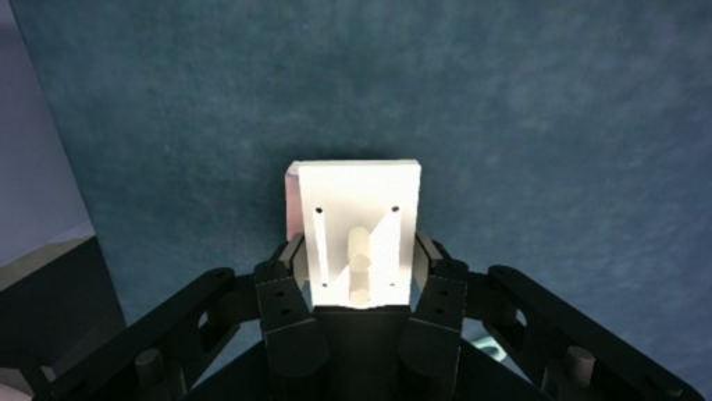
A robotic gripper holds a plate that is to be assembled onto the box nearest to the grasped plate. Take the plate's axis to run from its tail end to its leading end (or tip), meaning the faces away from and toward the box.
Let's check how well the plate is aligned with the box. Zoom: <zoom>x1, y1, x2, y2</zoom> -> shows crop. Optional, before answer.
<zoom>170, 101, 470, 401</zoom>
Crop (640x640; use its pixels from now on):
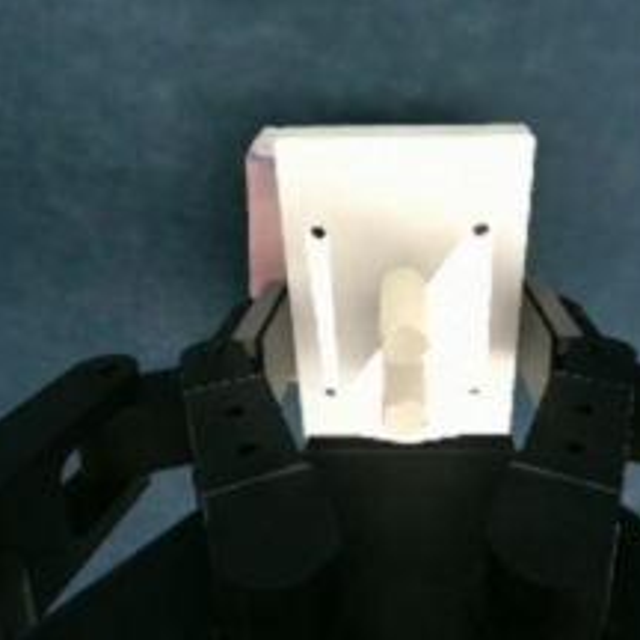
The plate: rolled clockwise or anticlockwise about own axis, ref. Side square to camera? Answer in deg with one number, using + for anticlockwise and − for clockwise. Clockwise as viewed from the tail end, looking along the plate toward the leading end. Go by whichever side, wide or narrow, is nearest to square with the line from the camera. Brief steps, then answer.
Across its leading end, its midline runs from (298, 301) to (512, 298)
Square to the camera, that would run from (298, 301) to (512, 298)
So it's rolled about 0°
Answer: 0
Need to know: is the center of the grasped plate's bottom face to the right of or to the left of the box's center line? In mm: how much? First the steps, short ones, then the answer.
Leading end at (405, 299), box at (343, 287)
Gap along the axis ≈ 2.3 mm
Pushed straight on, it lands at (405, 295)
Its miss has a component of 62.4 px to the right
Scale that way ≈ 3.58 px/mm
Offset = 62.4 / 3.58 = 17.4 mm
Answer: 17.4 mm right
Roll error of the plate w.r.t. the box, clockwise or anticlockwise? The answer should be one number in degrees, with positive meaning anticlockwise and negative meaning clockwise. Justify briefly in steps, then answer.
Across its leading end, its midline runs from (298, 301) to (512, 298)
Matched to the box, that would run from (297, 292) to (511, 307)
So it's rolled about 6° anticlockwise
Answer: 6
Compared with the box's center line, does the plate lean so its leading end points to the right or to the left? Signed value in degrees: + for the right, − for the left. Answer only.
0
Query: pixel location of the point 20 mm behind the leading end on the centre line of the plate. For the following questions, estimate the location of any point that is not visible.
(406, 345)
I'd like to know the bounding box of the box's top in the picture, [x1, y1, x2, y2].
[244, 153, 453, 396]
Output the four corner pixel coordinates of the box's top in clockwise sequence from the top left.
(244, 153), (453, 171), (423, 396), (251, 383)
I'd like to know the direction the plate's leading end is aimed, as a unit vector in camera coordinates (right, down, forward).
[0.00, -0.41, 0.91]
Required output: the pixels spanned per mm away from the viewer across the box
3.1
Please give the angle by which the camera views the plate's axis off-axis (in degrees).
33
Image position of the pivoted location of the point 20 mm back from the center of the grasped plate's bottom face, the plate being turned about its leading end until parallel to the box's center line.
(405, 346)
